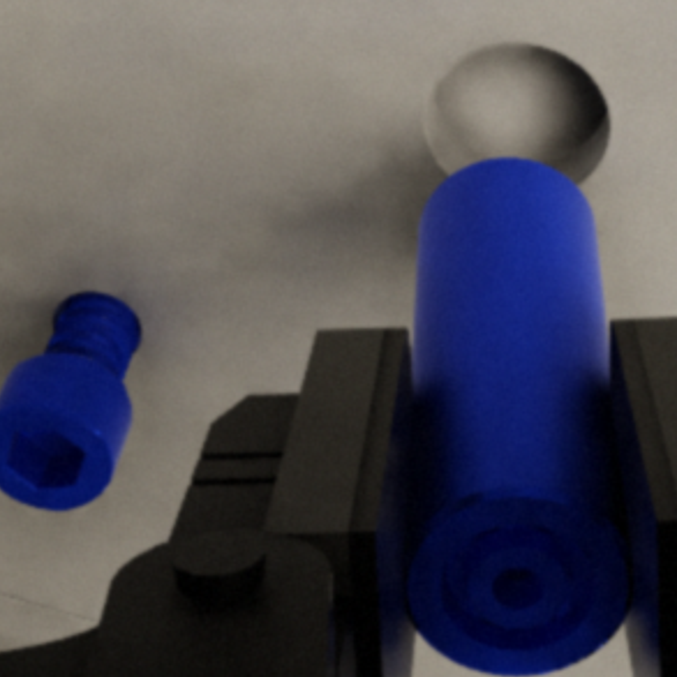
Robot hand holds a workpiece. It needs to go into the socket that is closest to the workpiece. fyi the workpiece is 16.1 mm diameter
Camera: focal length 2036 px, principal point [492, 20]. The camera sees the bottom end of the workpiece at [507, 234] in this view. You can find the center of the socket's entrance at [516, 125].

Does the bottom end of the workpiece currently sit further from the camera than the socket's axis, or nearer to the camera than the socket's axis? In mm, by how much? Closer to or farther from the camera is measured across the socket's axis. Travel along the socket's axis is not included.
5.4 mm further
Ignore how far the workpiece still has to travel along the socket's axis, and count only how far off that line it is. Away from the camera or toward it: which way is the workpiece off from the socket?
away
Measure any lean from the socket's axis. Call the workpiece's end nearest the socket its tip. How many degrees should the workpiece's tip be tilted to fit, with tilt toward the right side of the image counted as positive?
4°
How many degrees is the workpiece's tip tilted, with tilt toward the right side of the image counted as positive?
-4°
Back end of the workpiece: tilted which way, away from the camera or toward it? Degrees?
Toward the camera, 5°
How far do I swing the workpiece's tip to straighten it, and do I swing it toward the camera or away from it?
5°, toward the camera
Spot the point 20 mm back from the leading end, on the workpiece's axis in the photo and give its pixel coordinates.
[510, 354]
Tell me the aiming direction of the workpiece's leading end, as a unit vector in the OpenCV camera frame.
[-0.01, -0.39, 0.92]
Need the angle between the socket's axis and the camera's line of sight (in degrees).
31
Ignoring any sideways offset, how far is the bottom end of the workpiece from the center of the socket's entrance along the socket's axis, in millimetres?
10.1 mm
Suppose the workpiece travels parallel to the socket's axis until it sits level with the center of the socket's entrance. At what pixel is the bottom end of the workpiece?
[514, 174]
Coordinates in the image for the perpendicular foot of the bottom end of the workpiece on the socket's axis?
[508, 183]
